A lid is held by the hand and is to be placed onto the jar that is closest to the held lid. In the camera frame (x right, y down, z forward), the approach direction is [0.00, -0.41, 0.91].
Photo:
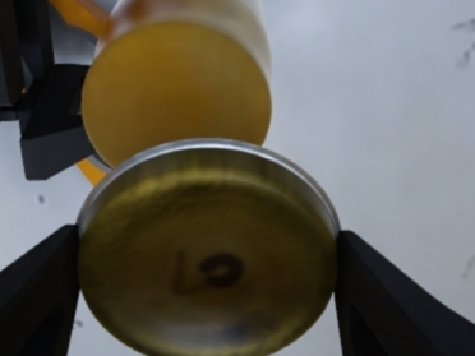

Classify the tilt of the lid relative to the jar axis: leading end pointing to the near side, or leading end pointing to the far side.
far side
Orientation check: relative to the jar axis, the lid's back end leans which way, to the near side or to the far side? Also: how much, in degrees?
near side, 2°
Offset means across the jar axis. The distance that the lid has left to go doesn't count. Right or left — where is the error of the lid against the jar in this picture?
Right
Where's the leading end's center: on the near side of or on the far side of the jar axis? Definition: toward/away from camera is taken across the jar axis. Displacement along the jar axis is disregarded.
far side
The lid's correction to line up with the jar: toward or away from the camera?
Toward
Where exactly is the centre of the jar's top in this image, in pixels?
(175, 119)
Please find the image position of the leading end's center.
(208, 247)
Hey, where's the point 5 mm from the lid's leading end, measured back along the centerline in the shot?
(208, 264)
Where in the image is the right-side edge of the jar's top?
(265, 127)
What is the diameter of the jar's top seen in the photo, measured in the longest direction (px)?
182 px
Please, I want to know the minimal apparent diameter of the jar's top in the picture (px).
156 px
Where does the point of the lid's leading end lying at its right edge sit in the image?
(337, 257)
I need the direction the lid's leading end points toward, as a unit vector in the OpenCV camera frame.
[-0.01, -0.39, 0.92]
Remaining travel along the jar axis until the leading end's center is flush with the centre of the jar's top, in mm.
31 mm
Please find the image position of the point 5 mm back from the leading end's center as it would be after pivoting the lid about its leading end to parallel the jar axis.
(207, 264)
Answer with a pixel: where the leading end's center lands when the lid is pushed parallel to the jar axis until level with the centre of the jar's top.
(211, 166)
